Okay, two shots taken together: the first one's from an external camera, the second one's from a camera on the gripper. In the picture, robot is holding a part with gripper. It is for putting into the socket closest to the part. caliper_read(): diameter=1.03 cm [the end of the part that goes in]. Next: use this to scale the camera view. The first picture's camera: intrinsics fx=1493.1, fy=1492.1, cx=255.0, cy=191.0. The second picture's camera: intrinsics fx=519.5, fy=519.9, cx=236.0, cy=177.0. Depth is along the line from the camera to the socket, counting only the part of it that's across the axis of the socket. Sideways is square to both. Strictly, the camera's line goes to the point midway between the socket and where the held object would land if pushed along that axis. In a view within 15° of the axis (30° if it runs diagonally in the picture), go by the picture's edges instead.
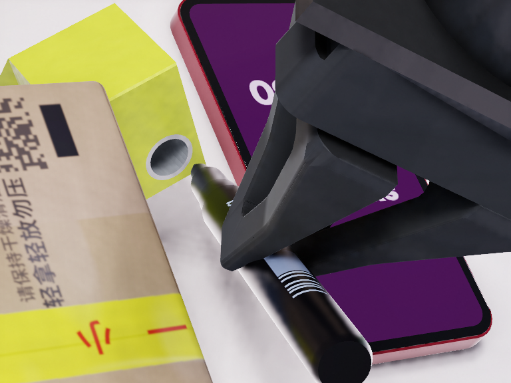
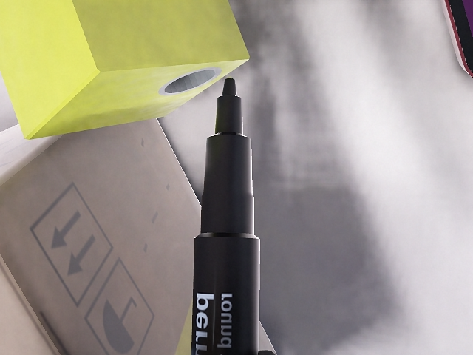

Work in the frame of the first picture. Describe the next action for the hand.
Tilt the part's rear end 3 degrees right and 22 degrees away from the camera, pivoting on its leading end. Shift the part 3.7 mm left and 8.1 mm toward the camera. Then push it straight in.
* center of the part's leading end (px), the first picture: [195, 166]
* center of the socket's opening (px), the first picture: [169, 157]
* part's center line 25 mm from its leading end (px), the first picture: [216, 194]
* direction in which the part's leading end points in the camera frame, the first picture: [-0.27, -0.33, 0.90]
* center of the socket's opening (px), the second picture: [190, 81]
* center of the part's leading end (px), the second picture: [229, 76]
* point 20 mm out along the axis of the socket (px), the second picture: [221, 163]
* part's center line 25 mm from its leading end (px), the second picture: [228, 184]
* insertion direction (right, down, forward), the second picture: [-0.35, -0.93, 0.06]
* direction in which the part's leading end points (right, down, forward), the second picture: [0.01, -0.99, 0.17]
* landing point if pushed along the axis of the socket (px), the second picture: [226, 68]
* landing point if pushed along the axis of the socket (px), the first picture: [192, 163]
